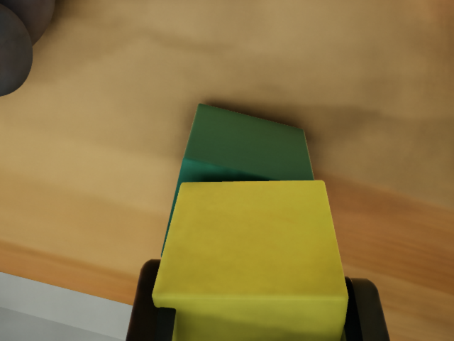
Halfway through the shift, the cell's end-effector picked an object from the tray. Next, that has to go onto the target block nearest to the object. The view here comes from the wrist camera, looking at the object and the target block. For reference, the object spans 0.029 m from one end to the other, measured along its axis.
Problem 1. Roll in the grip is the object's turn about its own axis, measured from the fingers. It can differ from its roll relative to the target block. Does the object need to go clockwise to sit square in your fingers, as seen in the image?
Yes
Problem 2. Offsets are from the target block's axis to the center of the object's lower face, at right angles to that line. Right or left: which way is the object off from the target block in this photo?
It's off to the right.
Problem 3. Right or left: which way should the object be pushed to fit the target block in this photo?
It should be pushed to the left.
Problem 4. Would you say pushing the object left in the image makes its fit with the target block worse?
No
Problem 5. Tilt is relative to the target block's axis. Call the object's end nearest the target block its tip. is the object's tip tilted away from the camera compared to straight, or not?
no
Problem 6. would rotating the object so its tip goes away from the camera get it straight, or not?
yes
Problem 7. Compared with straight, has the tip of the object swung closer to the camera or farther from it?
closer
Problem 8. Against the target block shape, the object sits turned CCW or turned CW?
CCW
